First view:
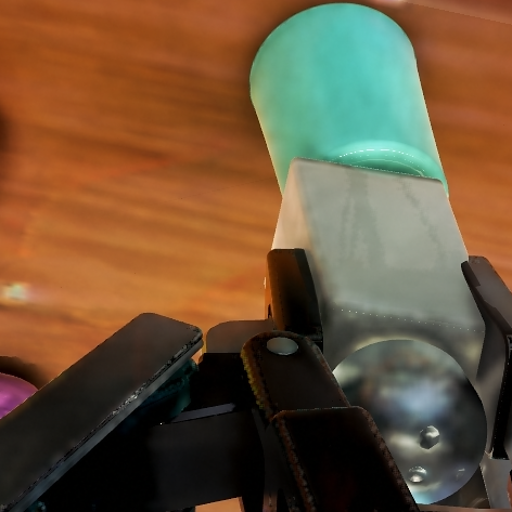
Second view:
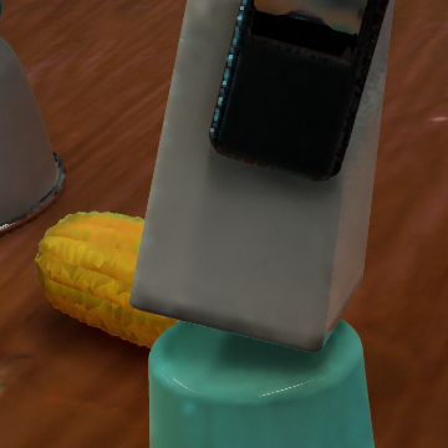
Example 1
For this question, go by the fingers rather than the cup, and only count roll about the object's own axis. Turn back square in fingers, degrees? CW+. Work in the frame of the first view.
-8°
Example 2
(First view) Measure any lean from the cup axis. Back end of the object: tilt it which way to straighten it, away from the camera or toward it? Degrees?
Away from the camera, 12°
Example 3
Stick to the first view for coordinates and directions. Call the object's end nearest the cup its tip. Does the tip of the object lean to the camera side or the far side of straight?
It leans to the far side, by 12°.
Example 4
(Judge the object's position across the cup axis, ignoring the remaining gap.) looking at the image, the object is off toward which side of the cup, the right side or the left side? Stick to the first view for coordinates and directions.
the left side
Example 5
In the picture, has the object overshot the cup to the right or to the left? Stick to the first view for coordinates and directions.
It has overshot to the left.
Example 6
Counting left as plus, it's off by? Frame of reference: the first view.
6 mm
